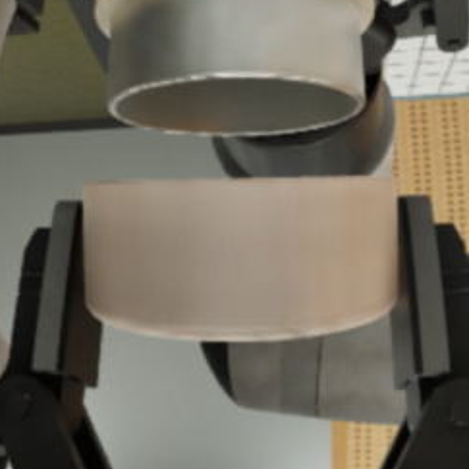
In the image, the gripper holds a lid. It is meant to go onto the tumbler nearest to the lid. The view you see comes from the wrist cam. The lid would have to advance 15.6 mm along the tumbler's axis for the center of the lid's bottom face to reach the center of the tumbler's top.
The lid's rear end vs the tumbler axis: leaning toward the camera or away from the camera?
away

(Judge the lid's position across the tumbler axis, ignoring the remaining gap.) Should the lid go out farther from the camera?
Yes

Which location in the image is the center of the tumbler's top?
[236, 112]

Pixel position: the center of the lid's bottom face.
[239, 180]

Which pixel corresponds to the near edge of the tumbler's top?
[235, 75]

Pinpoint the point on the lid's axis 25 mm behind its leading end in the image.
[241, 300]

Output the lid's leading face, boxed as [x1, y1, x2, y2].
[83, 175, 395, 182]

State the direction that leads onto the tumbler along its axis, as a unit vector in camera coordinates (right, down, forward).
[-0.02, -0.98, 0.20]

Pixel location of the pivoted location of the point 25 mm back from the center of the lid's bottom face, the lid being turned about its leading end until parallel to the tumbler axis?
[241, 302]

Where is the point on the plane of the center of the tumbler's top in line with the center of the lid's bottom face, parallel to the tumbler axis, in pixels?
[238, 106]
